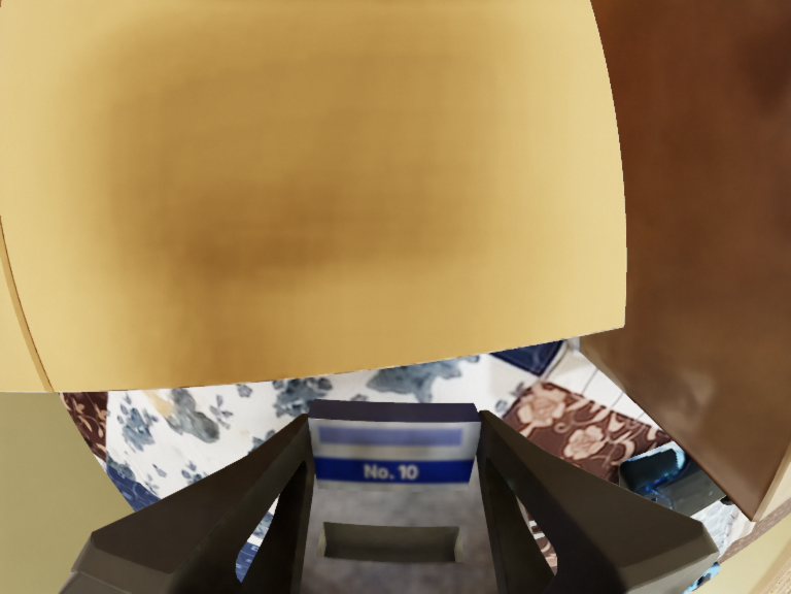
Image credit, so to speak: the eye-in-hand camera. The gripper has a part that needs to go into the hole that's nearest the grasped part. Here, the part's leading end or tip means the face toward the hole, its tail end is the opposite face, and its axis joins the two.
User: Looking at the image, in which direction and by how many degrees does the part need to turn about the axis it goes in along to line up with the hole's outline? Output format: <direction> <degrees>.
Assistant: clockwise 2
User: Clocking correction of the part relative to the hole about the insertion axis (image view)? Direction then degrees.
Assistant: CW 2 deg
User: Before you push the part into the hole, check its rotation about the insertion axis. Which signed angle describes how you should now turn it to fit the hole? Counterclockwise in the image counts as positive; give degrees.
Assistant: -2°
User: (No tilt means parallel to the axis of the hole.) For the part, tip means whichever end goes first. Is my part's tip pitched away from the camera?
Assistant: No.
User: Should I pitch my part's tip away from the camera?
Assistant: Yes.
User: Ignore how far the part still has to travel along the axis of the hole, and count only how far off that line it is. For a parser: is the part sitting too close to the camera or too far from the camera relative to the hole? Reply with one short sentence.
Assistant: It is too far from the camera.
